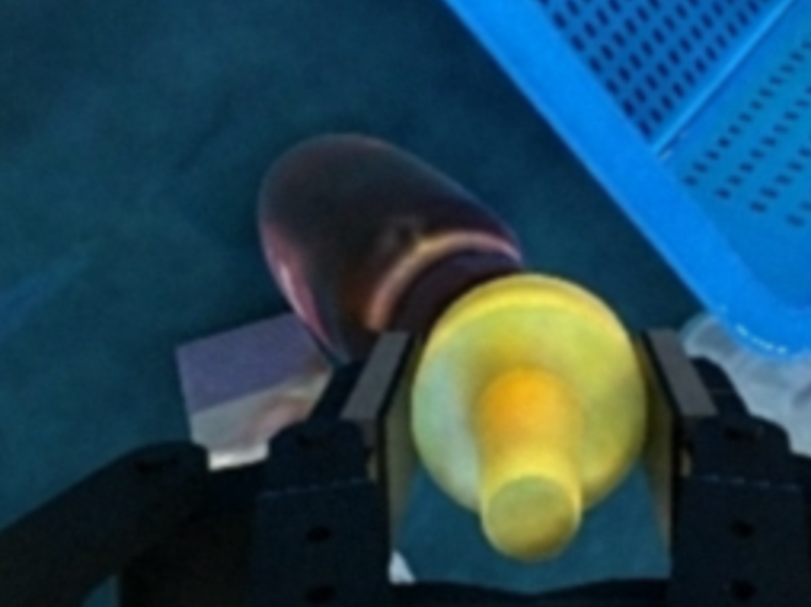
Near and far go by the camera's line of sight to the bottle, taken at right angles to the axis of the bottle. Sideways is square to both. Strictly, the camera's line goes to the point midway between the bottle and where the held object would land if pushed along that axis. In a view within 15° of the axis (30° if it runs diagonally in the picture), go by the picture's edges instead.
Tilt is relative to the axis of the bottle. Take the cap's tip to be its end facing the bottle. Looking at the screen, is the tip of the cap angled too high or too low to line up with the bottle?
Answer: Too high

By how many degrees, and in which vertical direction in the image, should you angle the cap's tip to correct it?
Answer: 18° down

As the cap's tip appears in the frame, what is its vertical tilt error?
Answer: Tip tilted up

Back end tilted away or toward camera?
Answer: toward

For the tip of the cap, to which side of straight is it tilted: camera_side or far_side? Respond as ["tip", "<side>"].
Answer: ["tip", "far_side"]
